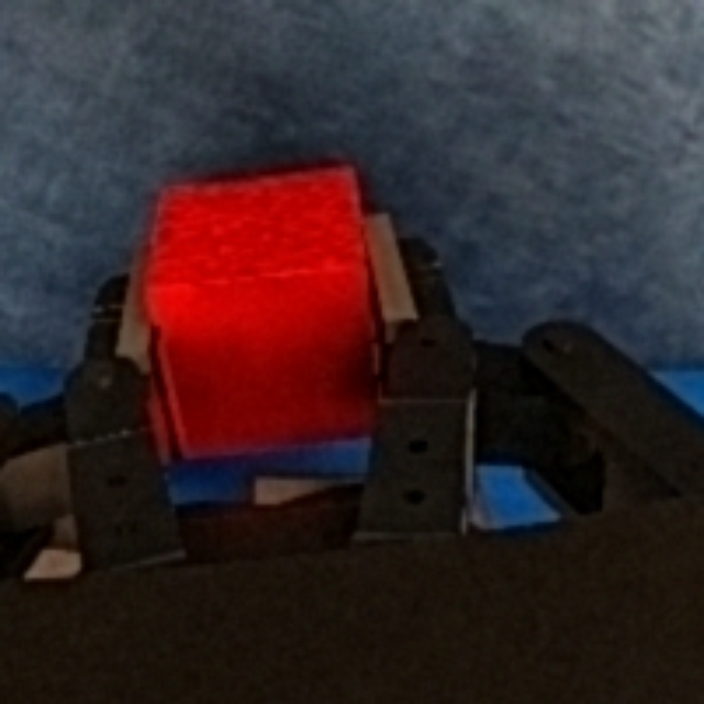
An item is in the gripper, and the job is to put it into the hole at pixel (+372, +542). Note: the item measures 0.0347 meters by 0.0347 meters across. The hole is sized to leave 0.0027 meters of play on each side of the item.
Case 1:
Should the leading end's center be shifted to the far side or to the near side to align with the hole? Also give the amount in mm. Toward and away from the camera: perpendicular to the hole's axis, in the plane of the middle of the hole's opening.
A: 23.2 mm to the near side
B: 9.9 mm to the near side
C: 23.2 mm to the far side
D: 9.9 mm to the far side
A

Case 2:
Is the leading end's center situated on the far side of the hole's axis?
yes

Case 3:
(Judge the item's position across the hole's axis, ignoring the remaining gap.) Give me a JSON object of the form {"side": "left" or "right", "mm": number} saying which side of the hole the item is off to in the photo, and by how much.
{"side": "left", "mm": 18.0}

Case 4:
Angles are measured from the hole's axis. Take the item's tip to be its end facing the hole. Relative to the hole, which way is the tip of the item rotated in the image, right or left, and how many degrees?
Right, 8 degrees

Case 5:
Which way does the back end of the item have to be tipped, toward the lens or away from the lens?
Away from the lens

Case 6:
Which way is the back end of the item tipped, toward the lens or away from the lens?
Toward the lens

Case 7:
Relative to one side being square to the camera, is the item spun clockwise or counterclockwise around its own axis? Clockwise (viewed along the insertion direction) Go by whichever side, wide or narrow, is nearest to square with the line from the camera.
clockwise

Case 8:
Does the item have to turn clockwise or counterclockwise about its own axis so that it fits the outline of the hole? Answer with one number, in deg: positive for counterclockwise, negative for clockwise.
1

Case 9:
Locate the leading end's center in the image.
[281, 388]

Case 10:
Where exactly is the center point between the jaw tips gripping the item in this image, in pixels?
[269, 290]

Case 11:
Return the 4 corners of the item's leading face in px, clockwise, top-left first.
[194, 344], [368, 325], [383, 438], [182, 458]

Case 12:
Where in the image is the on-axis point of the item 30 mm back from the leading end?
[259, 248]

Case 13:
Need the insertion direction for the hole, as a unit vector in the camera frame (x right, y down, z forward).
[-0.01, 0.94, 0.34]

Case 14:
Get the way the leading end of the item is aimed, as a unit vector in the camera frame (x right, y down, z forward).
[0.16, 0.88, 0.45]

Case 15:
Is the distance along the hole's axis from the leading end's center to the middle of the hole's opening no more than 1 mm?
no

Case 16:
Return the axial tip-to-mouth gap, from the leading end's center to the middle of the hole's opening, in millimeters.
16.7 mm

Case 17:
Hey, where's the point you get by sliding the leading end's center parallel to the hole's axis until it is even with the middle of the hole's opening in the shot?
[278, 464]

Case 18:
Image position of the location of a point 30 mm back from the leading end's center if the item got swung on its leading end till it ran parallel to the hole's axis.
[287, 236]

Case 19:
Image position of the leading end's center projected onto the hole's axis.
[380, 462]
